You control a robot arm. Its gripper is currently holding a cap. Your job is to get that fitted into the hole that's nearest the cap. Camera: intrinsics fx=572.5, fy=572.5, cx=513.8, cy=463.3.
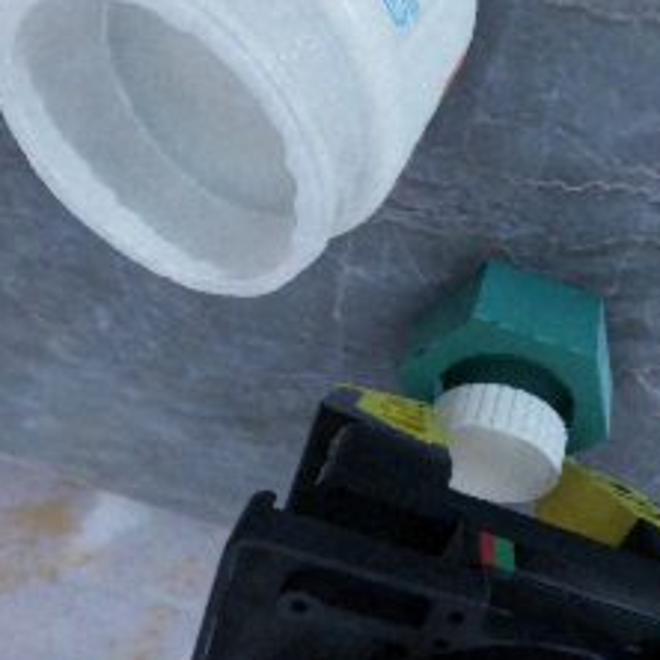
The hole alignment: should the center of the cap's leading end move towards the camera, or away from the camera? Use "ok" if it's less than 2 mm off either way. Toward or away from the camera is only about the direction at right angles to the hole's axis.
towards
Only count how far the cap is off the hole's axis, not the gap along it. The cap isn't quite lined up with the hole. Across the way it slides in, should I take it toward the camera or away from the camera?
toward
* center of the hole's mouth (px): [504, 407]
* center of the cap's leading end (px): [499, 428]
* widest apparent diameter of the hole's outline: 142 px
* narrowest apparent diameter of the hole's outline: 96 px
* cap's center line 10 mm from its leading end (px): [492, 455]
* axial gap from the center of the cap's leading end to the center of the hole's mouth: 3 mm
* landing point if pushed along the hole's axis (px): [500, 422]
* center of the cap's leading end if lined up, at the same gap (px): [502, 413]
